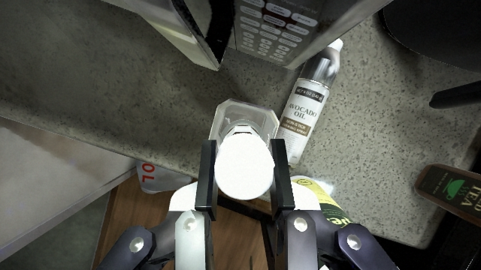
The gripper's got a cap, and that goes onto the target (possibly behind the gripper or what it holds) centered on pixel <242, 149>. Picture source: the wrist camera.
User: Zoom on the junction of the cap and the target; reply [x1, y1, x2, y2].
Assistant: [200, 120, 300, 220]
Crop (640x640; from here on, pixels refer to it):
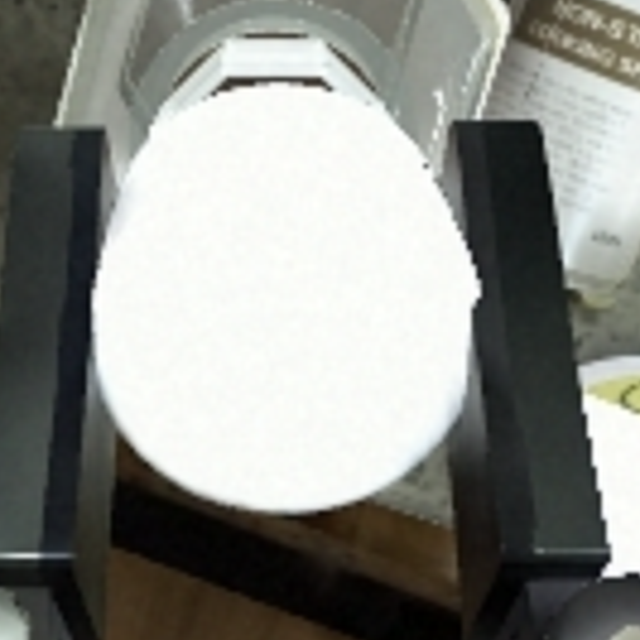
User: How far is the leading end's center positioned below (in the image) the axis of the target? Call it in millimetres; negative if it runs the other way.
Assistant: +4.0
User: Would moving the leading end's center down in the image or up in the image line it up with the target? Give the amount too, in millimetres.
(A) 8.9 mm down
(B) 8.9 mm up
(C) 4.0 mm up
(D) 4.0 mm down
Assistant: C
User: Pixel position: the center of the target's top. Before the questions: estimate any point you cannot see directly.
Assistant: (273, 186)
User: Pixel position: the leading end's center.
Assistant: (278, 250)
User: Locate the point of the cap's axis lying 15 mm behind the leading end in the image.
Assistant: (283, 313)
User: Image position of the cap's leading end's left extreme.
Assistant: (105, 251)
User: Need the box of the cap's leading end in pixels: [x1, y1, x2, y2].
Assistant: [106, 84, 449, 407]
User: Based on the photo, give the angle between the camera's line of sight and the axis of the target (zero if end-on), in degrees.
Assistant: 13
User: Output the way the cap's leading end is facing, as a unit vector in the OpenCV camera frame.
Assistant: [-0.01, -0.22, 0.98]
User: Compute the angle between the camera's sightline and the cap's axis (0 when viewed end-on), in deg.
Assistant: 20
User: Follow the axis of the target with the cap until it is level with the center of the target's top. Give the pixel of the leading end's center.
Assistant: (277, 226)
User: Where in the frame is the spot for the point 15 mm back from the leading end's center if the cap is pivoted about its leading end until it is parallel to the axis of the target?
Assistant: (279, 302)
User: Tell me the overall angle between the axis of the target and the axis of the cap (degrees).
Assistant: 4
